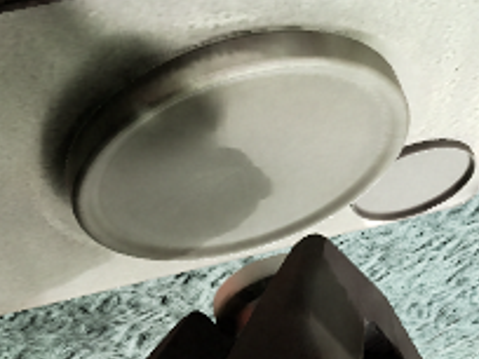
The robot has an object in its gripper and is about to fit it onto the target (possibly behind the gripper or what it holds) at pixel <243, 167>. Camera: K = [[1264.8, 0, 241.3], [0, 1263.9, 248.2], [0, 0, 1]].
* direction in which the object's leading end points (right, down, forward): [-0.24, -0.78, 0.58]
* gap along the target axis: 17.1 mm
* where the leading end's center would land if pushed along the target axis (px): x=239, y=179
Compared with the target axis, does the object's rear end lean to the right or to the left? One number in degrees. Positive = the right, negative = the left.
-1
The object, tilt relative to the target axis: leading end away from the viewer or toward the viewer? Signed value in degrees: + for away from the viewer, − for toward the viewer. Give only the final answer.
+8
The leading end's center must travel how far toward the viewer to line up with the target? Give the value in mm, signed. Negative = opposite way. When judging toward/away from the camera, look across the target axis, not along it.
+2.6
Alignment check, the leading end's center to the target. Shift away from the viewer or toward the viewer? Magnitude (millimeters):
2.6 mm toward
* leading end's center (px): x=276, y=291
